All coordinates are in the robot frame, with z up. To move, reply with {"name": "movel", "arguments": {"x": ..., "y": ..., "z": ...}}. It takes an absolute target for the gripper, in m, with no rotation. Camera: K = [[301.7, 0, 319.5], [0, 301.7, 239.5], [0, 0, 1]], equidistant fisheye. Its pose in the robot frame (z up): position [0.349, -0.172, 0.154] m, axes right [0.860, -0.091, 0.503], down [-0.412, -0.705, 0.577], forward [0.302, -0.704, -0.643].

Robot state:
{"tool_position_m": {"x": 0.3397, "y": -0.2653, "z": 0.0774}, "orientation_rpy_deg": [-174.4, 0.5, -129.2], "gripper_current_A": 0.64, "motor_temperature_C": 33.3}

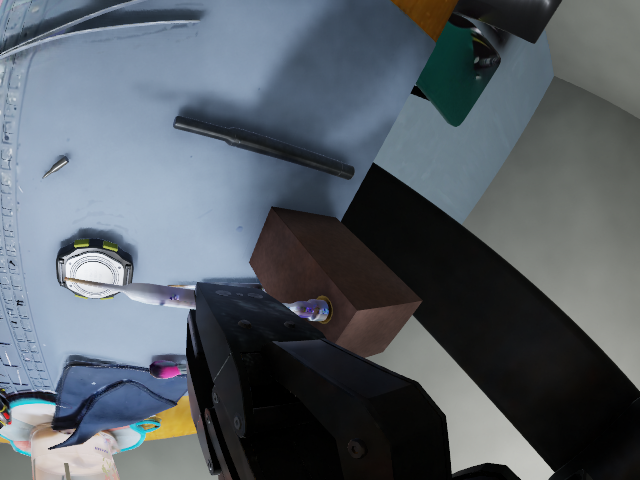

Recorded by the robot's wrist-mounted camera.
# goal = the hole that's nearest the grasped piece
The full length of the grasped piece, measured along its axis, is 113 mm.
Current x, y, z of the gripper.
{"x": 0.3397, "y": -0.2653, "z": 0.0774}
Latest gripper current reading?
0.64 A
